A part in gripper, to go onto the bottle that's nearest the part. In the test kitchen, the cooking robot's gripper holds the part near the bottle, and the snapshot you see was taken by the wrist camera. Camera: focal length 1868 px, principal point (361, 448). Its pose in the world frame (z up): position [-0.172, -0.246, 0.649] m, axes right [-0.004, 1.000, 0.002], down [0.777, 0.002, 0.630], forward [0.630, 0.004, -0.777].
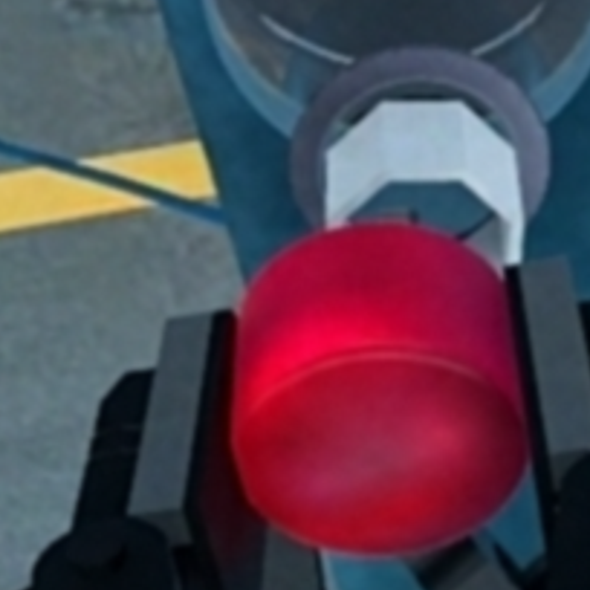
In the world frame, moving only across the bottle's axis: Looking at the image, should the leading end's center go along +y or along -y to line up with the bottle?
+y
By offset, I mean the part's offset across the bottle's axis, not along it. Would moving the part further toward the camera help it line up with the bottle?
No
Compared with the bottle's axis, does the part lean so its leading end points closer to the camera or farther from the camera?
closer
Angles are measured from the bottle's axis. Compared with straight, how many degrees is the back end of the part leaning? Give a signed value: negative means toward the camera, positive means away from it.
+4°
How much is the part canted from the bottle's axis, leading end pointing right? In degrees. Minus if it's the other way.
0
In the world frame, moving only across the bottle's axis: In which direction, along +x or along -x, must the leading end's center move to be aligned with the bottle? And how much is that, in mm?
4.7 mm +x
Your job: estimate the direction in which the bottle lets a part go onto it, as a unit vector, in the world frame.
[0.00, 0.00, -1.00]
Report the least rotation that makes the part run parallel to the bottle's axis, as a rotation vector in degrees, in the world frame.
[1, -4, 0]
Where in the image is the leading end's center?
(377, 336)
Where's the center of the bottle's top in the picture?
(423, 254)
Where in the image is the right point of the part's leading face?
(519, 331)
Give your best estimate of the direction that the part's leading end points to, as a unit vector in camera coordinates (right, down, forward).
[-0.01, -0.68, 0.73]
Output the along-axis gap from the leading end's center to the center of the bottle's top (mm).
23.1
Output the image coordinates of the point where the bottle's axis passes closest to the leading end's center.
(429, 372)
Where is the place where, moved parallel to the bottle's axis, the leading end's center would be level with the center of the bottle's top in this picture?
(376, 220)
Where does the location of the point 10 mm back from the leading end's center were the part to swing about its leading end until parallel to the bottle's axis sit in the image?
(378, 394)
